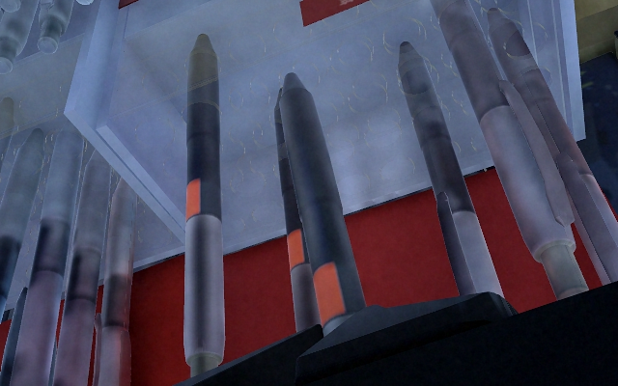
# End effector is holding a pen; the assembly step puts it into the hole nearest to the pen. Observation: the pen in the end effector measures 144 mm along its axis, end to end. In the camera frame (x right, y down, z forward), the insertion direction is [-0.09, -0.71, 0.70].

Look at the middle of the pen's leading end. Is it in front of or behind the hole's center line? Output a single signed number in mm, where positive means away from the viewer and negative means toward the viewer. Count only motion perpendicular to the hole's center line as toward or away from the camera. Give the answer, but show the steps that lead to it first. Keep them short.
Leading end at (290, 75), hole at (299, 79)
Gap along the axis ≈ 3.7 mm
Pushed straight in, it lands at (289, 68)
Its miss has a component of 12.2 px toward the viewer
Scale that way ≈ 2.68 px/mm
Offset = 12.2 / 2.68 = 4.6 mm
=> -4.6
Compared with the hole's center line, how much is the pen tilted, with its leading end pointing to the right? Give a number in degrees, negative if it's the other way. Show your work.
Leading end at (290, 75)
50 mm back along its center line: (316, 191)
If it were straight, that would be at (304, 192)
The difference has a component of 11.4 px to the right
At about 4.02 px/mm, that's 11.4 / 4.02 = 2.8 mm
Its rear end leans asin(2.8 / 50) = 3° that way, so its leading end points to the left
=> -3
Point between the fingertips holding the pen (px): (354, 343)
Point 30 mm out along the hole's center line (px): (308, 142)
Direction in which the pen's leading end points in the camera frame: [-0.15, -0.70, 0.70]
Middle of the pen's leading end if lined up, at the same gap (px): (300, 86)
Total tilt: 3°
